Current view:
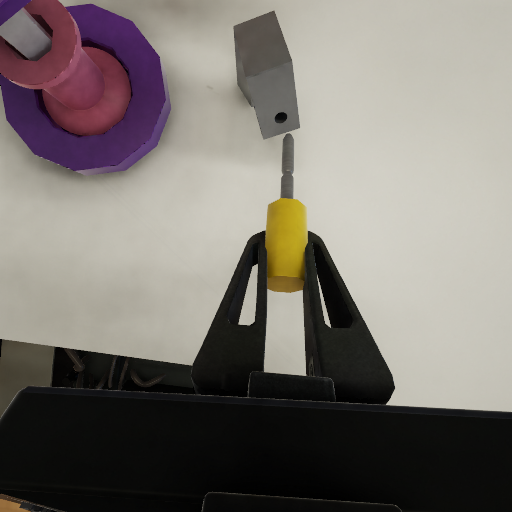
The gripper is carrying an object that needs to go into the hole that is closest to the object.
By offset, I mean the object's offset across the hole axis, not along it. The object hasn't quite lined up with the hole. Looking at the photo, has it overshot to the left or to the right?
It has overshot to the right.
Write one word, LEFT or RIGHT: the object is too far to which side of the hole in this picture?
RIGHT
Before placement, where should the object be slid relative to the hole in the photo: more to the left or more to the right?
It should be slid more to the left.
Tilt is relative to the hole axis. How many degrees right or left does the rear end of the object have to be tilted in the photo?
12° right.
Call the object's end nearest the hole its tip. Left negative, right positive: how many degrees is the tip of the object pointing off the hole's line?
12°
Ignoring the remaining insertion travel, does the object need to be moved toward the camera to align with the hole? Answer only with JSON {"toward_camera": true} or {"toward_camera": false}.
{"toward_camera": true}
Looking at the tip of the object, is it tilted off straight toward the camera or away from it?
Away
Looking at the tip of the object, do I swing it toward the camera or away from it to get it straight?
Toward
